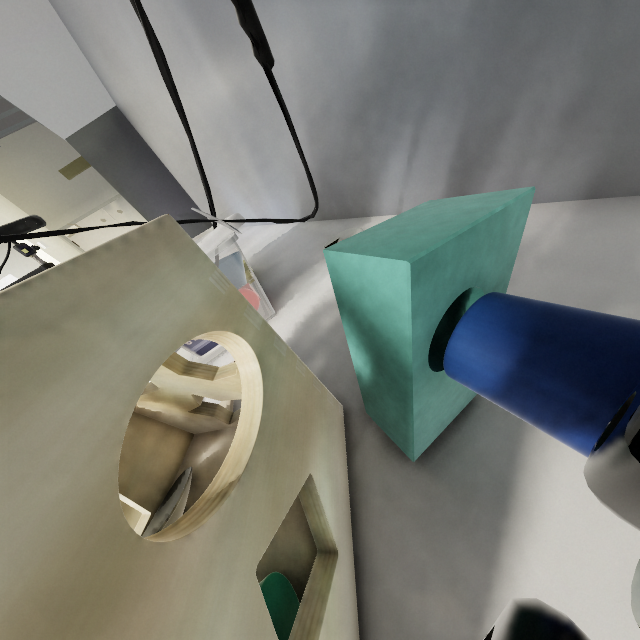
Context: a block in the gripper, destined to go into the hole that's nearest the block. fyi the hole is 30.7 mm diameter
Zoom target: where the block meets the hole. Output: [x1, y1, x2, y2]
[350, 190, 640, 480]
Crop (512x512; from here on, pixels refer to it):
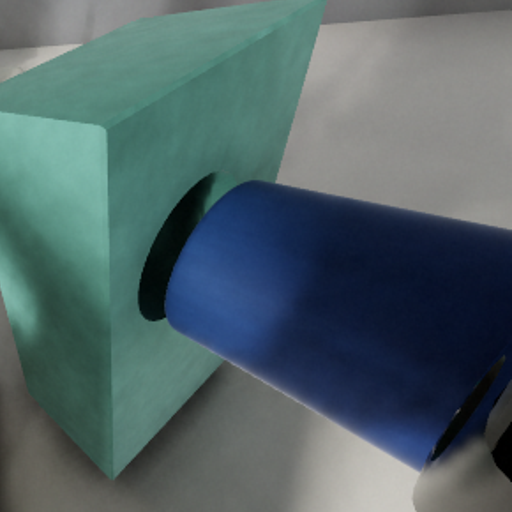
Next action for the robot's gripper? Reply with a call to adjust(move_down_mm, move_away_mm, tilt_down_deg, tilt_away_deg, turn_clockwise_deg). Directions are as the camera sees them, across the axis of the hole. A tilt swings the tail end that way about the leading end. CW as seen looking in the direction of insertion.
adjust(0.2, -0.4, 0, 2, 0)
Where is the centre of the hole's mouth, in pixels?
[190, 250]
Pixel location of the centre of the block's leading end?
[214, 258]
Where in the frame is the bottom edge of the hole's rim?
[152, 321]
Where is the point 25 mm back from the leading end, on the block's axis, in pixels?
[443, 346]
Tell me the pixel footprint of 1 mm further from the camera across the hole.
2.1
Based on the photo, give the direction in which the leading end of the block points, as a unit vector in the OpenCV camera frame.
[-0.48, -0.36, 0.80]
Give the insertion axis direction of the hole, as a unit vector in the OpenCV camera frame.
[-0.51, -0.36, 0.78]
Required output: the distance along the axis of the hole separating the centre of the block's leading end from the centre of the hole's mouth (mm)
4 mm
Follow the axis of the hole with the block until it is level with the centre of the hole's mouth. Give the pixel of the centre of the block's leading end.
[191, 249]
